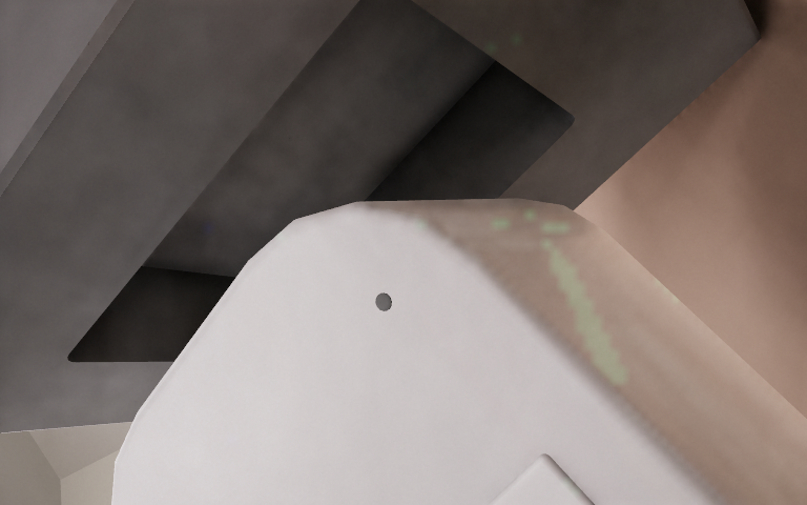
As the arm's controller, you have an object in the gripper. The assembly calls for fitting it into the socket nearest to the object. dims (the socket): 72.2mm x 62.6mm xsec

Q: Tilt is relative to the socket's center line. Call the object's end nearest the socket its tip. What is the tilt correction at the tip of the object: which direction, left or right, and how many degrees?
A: Right, 10°
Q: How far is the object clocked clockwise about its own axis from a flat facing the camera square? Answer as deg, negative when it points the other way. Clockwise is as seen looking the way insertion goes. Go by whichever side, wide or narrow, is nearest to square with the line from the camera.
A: -30
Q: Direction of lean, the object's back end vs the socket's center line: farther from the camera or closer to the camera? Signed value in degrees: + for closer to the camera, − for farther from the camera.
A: -9
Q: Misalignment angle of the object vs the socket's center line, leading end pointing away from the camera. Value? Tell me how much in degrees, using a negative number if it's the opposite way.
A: -9
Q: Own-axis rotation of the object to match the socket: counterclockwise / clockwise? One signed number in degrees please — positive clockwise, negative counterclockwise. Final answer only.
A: 2
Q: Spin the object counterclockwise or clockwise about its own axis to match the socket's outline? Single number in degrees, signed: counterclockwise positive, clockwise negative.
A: -2
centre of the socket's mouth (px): (347, 228)
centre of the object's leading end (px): (317, 307)
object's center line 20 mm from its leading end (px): (400, 402)
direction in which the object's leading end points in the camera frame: [-0.66, -0.69, 0.28]
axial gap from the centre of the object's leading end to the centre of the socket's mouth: 9.3 mm
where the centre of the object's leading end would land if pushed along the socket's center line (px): (291, 263)
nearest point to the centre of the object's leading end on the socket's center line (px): (374, 271)
